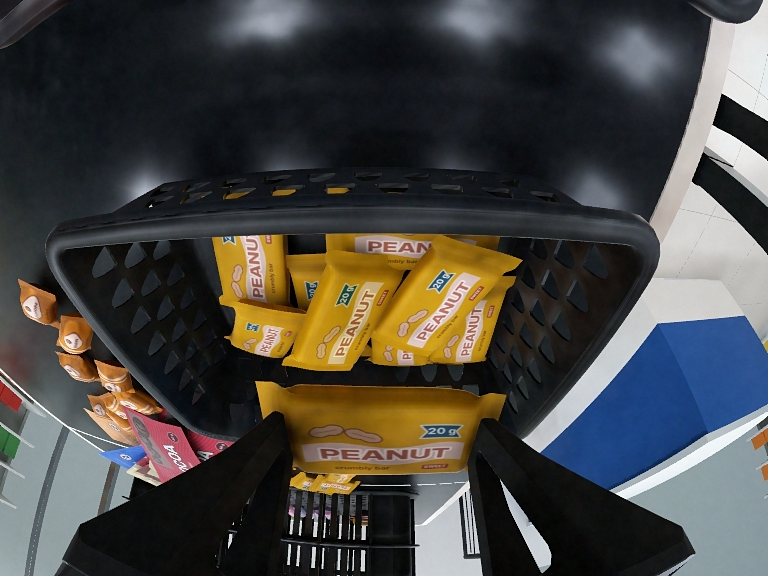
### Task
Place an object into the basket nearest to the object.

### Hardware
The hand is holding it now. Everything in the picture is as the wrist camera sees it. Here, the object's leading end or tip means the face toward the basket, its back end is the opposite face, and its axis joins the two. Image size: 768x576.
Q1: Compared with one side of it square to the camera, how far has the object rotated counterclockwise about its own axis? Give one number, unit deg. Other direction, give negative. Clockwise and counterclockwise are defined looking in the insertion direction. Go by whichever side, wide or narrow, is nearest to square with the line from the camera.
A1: 0
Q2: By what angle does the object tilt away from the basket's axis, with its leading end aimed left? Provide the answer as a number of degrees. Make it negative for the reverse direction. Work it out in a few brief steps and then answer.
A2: Leading end at (381, 421)
10 mm back along its center line: (381, 444)
If it were straight, that would be at (381, 450)
The difference has a component of 1.0 px left
At about 3.31 px/mm, that's 1.0 / 3.31 = 0.3 mm
Its back end leans asin(0.3 / 10) = 2° that way, so its leading end points right
So: -2
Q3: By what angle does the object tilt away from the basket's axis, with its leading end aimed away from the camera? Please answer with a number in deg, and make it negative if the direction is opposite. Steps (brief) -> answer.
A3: If it were straight, the object would be seen about 67° from end-on
It's seen about 47° from end-on
Its back end leans 67 - 47 = 20° towards the camera, so its leading end points away from the camera
So: 20
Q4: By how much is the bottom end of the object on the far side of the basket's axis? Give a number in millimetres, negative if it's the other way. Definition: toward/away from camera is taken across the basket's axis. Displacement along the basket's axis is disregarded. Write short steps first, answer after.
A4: Leading end at (381, 421), basket at (334, 392)
Gap along the axis ≈ 15.7 mm
Pushed straight in, it lands at (382, 379)
Its miss has a component of 15.7 px towards the camera
Scale that way ≈ 1.32 px/mm
Offset = 15.7 / 1.32 = 11.9 mm
So: -11.9
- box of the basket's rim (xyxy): [46, 247, 656, 443]
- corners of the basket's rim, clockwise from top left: (46, 251), (656, 247), (512, 443), (199, 434)
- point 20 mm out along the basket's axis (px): (330, 442)
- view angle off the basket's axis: 63°
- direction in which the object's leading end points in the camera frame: [0.00, -0.41, 0.91]
